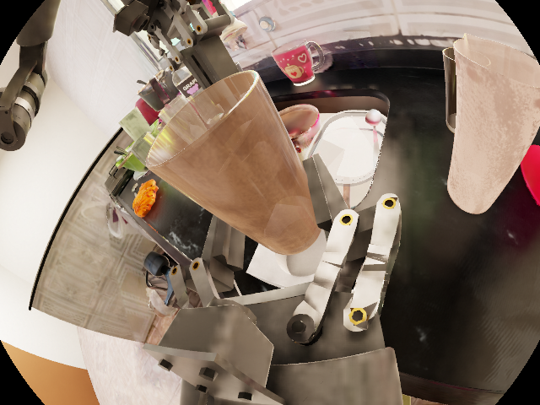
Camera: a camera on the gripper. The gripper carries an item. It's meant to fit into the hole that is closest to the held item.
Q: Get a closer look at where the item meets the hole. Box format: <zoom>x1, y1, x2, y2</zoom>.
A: <zoom>80, 90, 350, 360</zoom>
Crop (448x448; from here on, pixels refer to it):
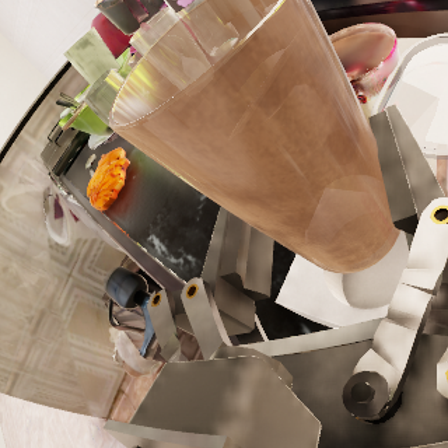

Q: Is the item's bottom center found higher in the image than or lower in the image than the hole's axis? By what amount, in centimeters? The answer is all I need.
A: Higher, 0.62 cm

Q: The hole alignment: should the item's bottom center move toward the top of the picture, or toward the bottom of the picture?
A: Down

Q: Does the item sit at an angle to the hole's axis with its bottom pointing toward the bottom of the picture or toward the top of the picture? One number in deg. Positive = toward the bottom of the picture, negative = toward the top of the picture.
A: 0

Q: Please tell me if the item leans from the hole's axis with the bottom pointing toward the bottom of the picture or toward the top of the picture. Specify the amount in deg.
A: 0 degrees

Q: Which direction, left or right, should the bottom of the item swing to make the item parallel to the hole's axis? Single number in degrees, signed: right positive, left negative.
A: -1
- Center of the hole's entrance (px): (370, 257)
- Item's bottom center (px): (352, 224)
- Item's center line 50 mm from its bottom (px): (301, 164)
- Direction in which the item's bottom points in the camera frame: [0.46, 0.53, 0.72]
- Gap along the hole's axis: 2.77 cm
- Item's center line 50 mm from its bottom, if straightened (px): (302, 163)
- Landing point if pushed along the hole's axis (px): (370, 247)
